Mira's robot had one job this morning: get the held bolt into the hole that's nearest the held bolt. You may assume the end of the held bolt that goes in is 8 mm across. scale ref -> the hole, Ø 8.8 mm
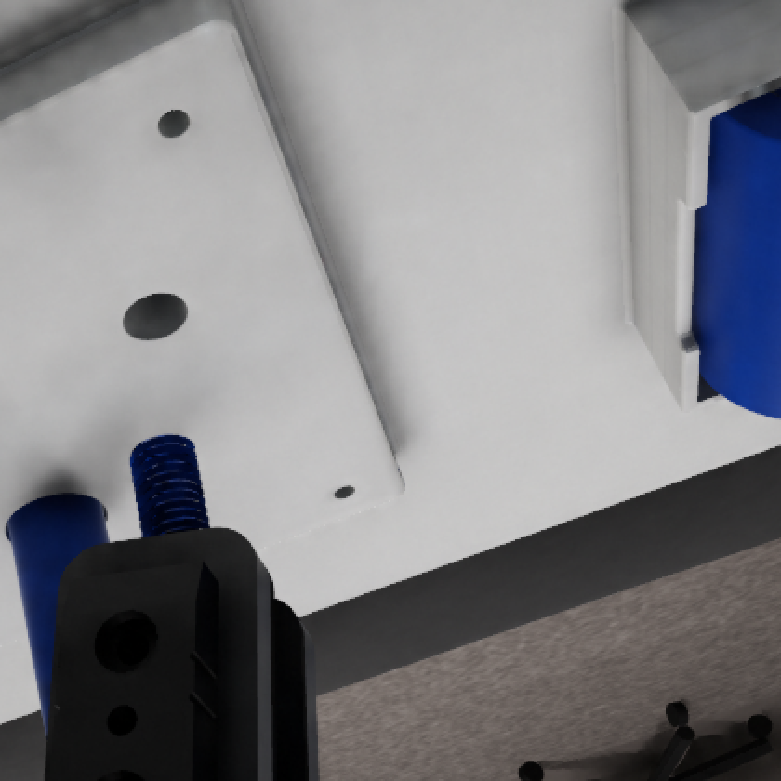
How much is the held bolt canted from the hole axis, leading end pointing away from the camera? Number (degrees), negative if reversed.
-1

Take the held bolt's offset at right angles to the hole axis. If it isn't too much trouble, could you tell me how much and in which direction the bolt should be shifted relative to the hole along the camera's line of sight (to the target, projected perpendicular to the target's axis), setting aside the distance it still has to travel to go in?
7 mm away from the camera

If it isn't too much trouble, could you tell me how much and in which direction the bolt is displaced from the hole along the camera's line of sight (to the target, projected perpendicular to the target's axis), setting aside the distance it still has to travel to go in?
7 mm toward the camera

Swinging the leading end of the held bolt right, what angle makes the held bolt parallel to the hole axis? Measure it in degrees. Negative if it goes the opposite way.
-4
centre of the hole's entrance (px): (155, 317)
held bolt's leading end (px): (161, 451)
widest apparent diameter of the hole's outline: 64 px
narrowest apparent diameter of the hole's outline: 43 px
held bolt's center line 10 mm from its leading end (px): (174, 521)
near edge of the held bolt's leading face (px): (156, 432)
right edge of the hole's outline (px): (187, 308)
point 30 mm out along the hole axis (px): (206, 496)
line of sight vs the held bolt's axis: 56 degrees
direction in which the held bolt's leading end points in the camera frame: [-0.13, -0.87, 0.48]
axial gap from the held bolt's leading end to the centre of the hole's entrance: 27 mm
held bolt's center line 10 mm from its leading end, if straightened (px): (179, 519)
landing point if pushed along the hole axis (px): (119, 290)
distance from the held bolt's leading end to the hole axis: 8 mm
